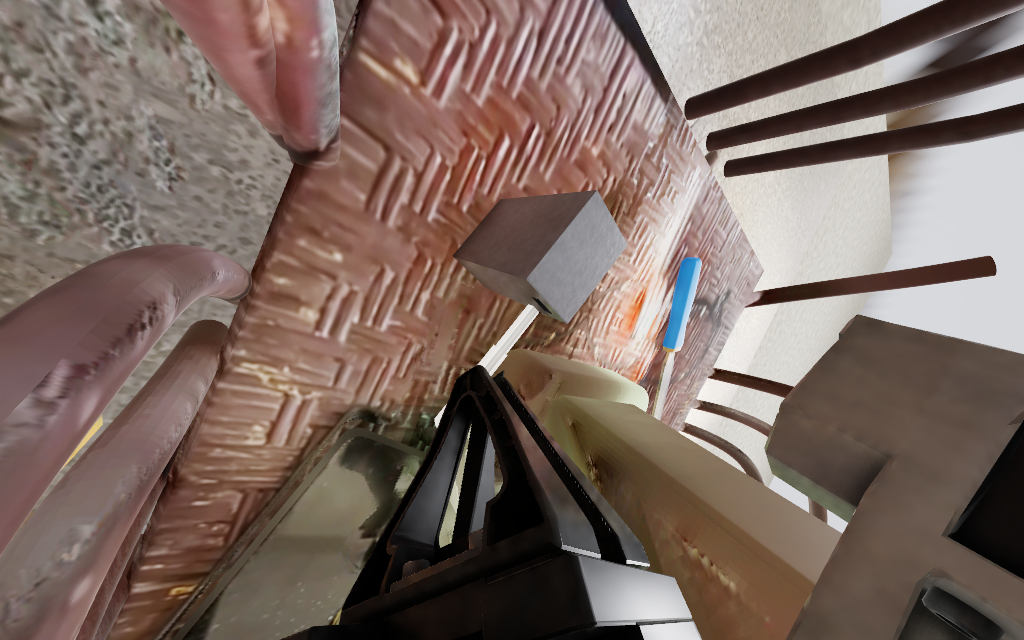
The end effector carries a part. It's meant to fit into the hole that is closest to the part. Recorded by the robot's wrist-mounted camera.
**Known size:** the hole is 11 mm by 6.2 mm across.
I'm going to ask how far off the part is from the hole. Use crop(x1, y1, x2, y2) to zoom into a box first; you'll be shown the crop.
crop(480, 280, 580, 380)
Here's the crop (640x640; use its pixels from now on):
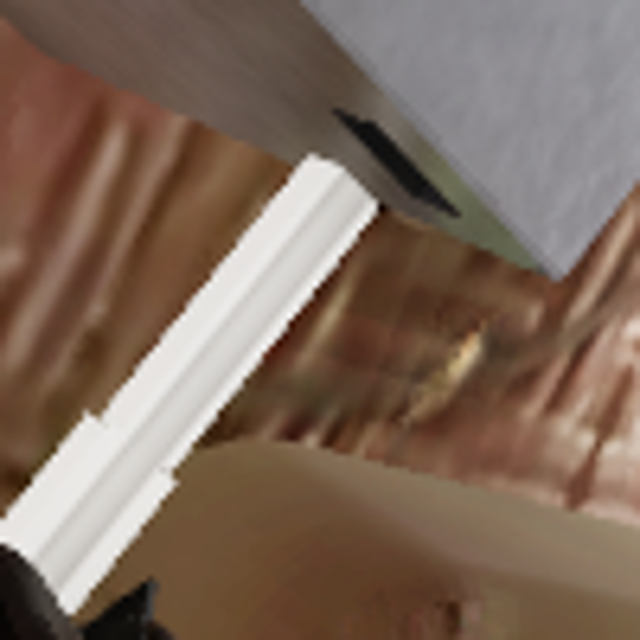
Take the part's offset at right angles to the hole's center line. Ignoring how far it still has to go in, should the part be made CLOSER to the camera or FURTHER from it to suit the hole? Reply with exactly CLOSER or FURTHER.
CLOSER
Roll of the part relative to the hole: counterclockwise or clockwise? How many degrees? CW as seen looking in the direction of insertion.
Unclear from this view: probably between 17° clockwise and 12° counterclockwise. I'd look again from closer, or from another side.
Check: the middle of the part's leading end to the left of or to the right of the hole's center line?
left
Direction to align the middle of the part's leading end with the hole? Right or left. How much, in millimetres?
right, 2.0 mm
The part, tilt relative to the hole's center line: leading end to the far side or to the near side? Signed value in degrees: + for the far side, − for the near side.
-1
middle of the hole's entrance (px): (396, 163)
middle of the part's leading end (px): (346, 178)
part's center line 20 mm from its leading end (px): (168, 402)
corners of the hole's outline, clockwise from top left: (324, 104), (377, 124), (467, 222), (413, 198)
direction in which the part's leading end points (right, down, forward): [0.62, -0.78, 0.10]
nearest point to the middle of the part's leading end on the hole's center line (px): (379, 184)
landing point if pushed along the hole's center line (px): (362, 158)
